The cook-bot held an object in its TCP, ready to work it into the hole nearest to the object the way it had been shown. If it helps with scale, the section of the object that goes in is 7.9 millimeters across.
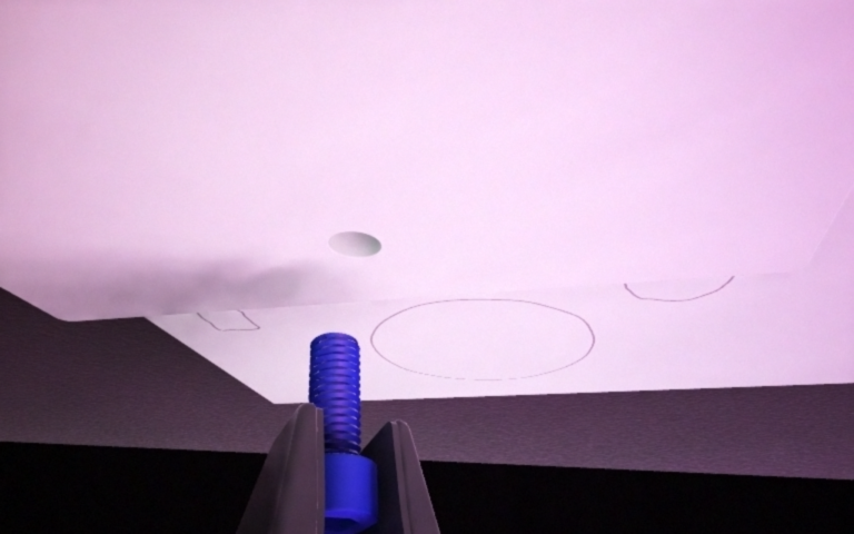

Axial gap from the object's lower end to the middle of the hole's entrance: 17.2 mm
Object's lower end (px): [335, 345]

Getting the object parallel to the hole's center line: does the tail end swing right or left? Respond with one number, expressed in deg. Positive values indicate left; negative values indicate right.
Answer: 4

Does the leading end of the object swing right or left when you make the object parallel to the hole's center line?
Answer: Right
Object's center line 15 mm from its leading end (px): [333, 434]

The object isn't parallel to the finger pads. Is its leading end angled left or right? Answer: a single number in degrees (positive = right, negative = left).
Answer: -2

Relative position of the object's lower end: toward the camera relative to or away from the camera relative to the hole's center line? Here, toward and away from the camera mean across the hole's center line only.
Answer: Away
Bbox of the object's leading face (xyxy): [310, 332, 360, 356]
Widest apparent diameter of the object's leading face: 50 px
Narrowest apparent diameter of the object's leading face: 24 px

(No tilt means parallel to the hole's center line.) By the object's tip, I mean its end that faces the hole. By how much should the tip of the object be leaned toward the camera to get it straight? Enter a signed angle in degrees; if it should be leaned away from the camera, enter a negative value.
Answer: 9°
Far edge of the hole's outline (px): [353, 257]
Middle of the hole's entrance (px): [354, 245]
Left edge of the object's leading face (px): [309, 344]
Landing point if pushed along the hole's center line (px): [344, 250]
